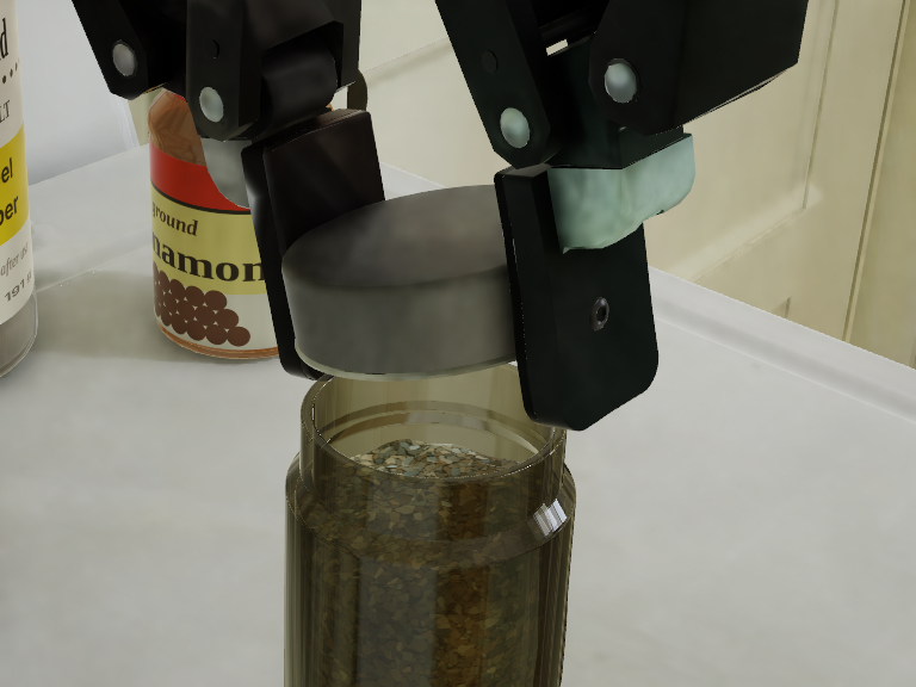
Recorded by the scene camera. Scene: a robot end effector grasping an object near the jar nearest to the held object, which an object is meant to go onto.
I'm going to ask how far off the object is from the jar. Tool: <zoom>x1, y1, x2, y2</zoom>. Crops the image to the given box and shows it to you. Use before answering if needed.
<zoom>140, 200, 590, 650</zoom>
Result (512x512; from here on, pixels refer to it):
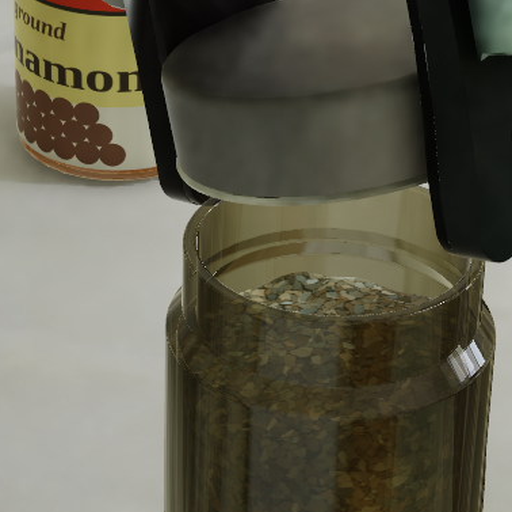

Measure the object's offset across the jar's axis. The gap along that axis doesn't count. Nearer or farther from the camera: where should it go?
nearer

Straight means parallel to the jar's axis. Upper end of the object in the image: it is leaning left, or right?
left

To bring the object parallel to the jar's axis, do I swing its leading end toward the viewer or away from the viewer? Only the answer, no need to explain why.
away
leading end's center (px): (351, 136)
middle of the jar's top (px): (334, 240)
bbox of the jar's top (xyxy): [183, 168, 486, 321]
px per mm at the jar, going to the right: 7.8
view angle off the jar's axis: 60 degrees
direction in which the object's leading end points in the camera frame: [0.16, 0.92, 0.35]
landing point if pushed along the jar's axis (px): (347, 224)
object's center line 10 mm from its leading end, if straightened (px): (355, 65)
